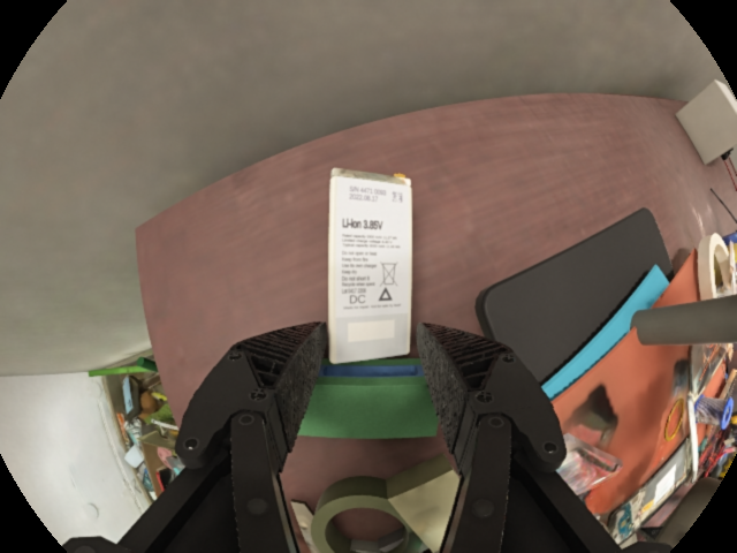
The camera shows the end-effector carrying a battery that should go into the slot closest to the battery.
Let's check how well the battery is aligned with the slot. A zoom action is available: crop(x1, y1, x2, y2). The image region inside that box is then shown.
crop(200, 140, 560, 500)
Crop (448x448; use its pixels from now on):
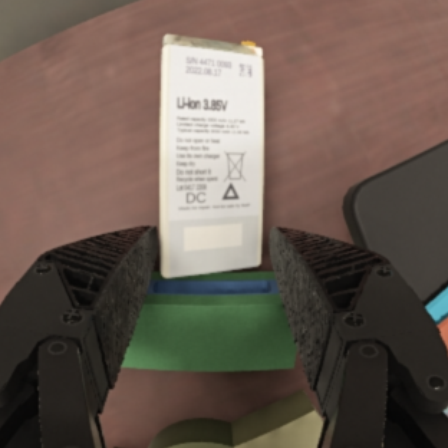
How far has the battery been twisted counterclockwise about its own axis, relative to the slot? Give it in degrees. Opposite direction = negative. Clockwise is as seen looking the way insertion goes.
24
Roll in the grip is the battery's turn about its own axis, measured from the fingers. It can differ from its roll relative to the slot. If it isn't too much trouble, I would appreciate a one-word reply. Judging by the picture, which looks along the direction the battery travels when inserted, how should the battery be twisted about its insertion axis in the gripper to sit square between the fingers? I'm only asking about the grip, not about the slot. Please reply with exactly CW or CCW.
CW
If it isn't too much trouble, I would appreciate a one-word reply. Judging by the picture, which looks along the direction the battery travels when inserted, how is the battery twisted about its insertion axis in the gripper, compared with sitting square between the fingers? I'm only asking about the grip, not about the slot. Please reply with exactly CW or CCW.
CCW
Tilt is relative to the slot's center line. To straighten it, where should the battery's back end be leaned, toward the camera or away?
It should be leaned toward the camera.
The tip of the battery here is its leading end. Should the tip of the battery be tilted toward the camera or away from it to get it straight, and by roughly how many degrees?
Away from the camera, 9°
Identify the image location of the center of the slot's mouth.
[212, 287]
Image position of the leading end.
[213, 272]
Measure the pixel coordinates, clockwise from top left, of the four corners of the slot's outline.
[155, 280], [269, 280], [272, 292], [151, 292]
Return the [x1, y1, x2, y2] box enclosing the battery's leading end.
[159, 264, 262, 279]
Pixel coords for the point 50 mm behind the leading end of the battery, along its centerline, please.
[214, 149]
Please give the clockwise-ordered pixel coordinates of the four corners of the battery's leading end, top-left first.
[159, 276], [256, 264], [262, 267], [163, 279]
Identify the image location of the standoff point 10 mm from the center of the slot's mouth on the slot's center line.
[211, 266]
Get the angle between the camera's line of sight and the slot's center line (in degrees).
59°
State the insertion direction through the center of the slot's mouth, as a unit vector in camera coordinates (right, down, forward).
[0.01, 0.98, 0.20]
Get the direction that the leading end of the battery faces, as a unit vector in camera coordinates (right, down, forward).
[-0.01, 1.00, 0.04]
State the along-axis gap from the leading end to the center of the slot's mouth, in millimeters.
7.7 mm
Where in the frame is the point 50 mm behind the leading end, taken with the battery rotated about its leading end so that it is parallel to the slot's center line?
[212, 150]
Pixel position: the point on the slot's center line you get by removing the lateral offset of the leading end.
[211, 271]
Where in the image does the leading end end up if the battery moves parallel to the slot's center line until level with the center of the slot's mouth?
[213, 288]
